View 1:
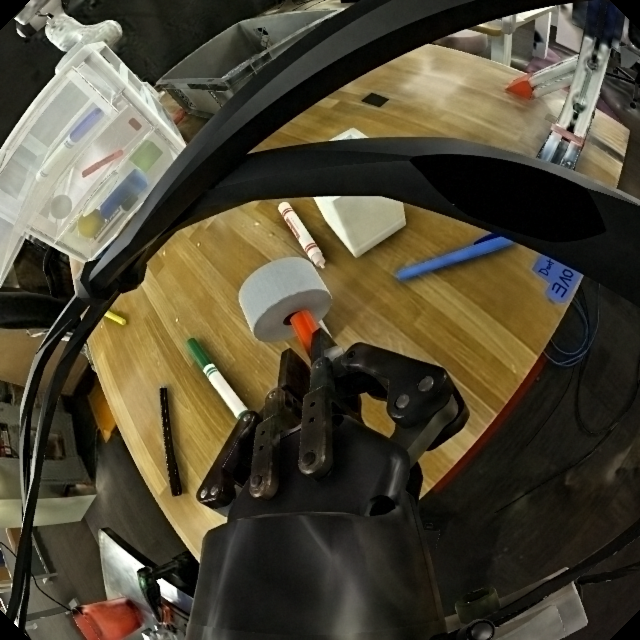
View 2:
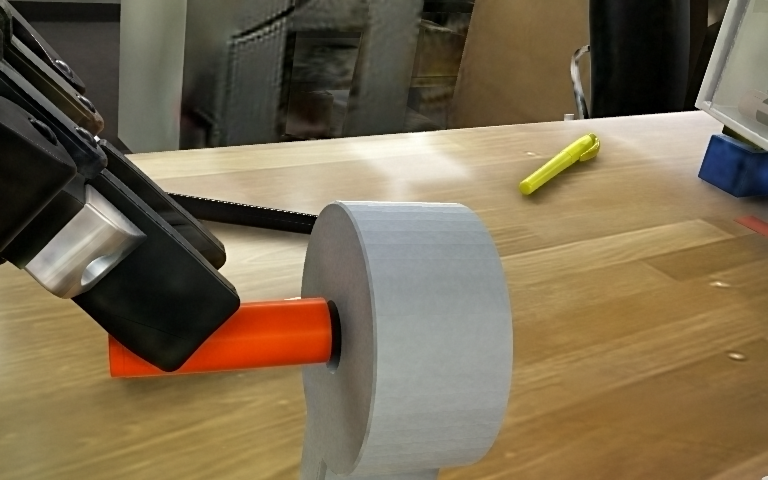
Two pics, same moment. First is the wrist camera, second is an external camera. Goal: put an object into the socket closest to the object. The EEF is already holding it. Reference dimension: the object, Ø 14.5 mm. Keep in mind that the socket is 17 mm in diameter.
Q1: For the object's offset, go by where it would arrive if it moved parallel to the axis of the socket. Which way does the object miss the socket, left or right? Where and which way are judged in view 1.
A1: right

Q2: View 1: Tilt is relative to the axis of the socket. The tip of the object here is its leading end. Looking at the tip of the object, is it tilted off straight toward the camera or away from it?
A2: Toward

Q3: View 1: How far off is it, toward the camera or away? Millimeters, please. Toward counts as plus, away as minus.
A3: +7 mm

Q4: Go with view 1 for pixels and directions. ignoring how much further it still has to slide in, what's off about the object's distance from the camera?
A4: it's too close

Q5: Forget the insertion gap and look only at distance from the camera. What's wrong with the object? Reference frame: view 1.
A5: Too close to the camera.
